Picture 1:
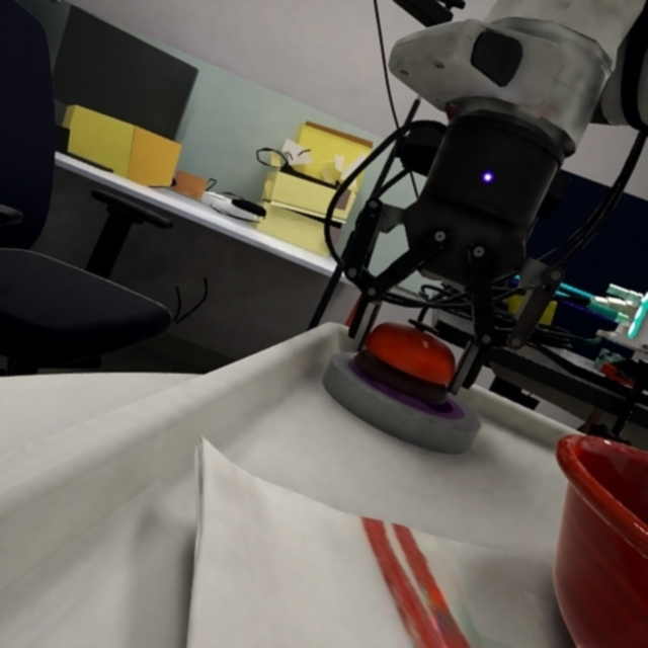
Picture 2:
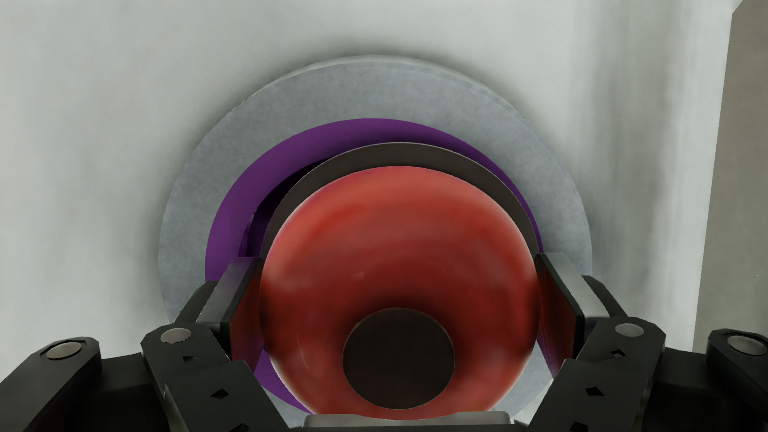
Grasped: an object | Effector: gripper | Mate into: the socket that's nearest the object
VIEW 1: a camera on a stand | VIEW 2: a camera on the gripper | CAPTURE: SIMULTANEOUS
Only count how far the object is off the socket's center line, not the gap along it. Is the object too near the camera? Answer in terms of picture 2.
Yes
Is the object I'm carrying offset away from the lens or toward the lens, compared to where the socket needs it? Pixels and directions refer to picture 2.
It's offset toward the lens.
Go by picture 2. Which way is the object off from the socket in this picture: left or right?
right
